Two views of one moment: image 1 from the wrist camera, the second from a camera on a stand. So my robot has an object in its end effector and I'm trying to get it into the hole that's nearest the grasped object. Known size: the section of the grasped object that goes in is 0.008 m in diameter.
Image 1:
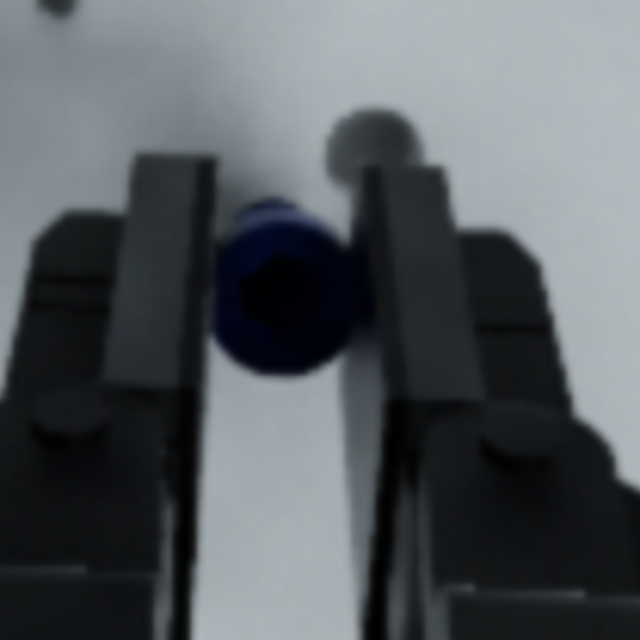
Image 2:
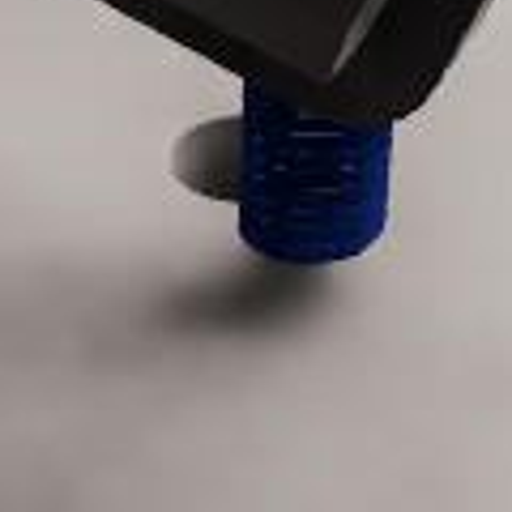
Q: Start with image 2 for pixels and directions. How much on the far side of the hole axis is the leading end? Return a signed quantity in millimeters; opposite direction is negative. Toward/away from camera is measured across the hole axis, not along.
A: -11.0
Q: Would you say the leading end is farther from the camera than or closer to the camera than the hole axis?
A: Closer
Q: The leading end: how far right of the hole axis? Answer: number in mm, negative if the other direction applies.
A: +3.9
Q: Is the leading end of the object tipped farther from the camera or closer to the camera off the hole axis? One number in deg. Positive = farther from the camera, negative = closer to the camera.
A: 0
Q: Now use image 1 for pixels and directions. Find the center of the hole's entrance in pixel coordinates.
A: [372, 157]
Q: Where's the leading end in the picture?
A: [272, 242]
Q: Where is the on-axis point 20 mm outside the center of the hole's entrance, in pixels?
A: [393, 193]
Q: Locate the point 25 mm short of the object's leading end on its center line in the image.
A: [282, 293]
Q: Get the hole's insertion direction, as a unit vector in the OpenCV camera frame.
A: [-0.02, -0.24, 0.97]
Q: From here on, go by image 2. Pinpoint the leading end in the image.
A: [312, 226]
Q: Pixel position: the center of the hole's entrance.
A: [247, 157]
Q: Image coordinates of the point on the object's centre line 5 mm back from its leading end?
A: [316, 157]
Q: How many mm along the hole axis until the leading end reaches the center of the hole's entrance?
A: 3.3 mm
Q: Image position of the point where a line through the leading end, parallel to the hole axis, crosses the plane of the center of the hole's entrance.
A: [309, 271]
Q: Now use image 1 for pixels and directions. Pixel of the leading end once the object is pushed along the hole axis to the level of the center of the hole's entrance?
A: [270, 236]
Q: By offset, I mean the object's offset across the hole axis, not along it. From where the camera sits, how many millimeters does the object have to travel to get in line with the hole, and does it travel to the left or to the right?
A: 9.2 mm, to the right
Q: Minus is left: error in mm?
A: -9.2 mm
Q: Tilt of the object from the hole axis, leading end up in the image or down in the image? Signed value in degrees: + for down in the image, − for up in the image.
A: +1
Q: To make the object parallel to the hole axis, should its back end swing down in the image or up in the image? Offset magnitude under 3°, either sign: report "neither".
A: neither
